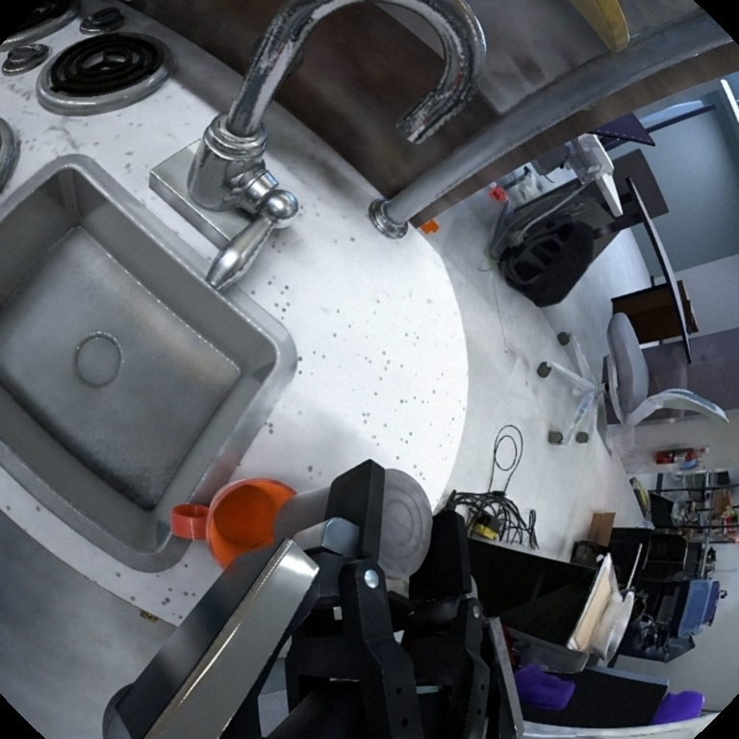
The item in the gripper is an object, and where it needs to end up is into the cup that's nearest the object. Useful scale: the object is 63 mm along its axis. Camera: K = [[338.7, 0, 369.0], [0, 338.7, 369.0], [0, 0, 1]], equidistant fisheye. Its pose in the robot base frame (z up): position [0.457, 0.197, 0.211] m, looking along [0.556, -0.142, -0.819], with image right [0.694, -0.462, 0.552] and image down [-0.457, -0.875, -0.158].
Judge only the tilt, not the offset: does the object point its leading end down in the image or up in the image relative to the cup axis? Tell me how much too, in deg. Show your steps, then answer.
Leading end at (310, 533)
50 mm back along its center line: (379, 527)
If it were straight, that would be at (364, 566)
The difference has a component of 33.1 px up in the image
At about 2.35 px/mm, that's 33.1 / 2.35 = 14.1 mm
Its rear end leans asin(14.1 / 50) = 16° that way, so its leading end points down in the image
So: Down, 16 degrees

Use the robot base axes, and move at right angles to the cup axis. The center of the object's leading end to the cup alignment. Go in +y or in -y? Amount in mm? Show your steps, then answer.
Move right ≈ -21.7 mm, along [0.83, -0.55, 0.00]
Move down in the image ≈ 1.4 mm, along [-0.55, -0.83, 0.00]
y: -21.7 × -0.55 + 1.4 × -0.83 = 10.8 mm
So: +y, 10.8 mm

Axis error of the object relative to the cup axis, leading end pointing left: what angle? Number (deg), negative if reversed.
10

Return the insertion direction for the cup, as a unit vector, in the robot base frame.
[0.00, 0.00, -1.00]

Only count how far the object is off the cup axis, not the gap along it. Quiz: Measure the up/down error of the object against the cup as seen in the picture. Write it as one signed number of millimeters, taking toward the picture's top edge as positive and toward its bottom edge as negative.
+1.4 mm

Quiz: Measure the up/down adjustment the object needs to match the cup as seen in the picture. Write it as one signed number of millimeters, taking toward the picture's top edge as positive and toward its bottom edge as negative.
-1.4 mm

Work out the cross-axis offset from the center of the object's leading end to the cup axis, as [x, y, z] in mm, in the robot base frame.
[-18.8, 10.8, 0.0]

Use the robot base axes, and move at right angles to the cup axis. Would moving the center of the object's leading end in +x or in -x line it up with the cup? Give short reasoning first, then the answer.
Move right ≈ -21.7 mm, along [0.83, -0.55, 0.00]
Move down in the image ≈ 1.4 mm, along [-0.55, -0.83, 0.00]
x: -21.7 × 0.83 + 1.4 × -0.55 = -18.8 mm
So: -x

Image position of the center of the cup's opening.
(261, 532)

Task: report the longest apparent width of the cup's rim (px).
99 px

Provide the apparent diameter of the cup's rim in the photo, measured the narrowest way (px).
96 px

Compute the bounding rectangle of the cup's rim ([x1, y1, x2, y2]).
[209, 482, 309, 579]

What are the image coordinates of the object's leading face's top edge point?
(303, 492)

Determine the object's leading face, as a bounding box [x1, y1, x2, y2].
[272, 492, 344, 575]

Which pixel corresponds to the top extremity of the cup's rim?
(260, 482)

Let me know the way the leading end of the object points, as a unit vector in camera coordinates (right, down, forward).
[-0.67, 0.41, 0.62]

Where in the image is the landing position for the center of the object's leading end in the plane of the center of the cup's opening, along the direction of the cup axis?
(300, 527)
